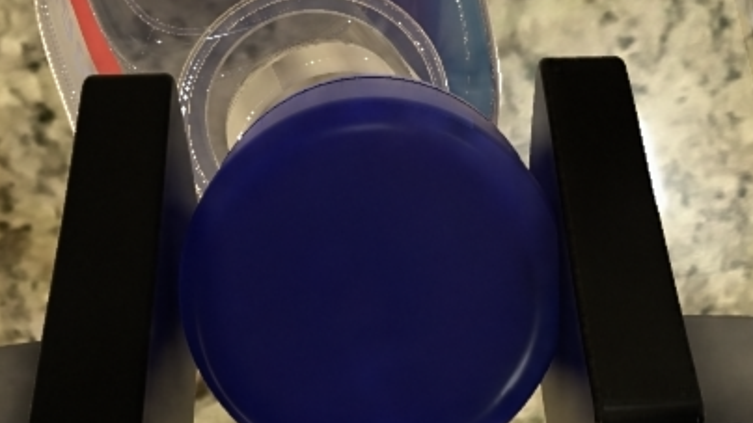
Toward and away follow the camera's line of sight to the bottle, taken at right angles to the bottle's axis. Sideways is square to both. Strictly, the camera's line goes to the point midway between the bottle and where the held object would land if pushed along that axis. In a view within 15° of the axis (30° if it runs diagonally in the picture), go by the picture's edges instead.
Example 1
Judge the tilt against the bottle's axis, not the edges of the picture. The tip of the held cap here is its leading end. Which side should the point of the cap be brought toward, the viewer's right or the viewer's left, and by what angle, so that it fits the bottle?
The viewer's left, 5°
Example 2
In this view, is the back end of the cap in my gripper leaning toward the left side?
Yes
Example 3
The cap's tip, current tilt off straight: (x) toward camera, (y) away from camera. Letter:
y
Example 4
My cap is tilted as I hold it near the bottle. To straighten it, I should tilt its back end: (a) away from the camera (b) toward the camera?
a
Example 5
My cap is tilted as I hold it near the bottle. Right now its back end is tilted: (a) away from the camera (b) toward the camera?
b
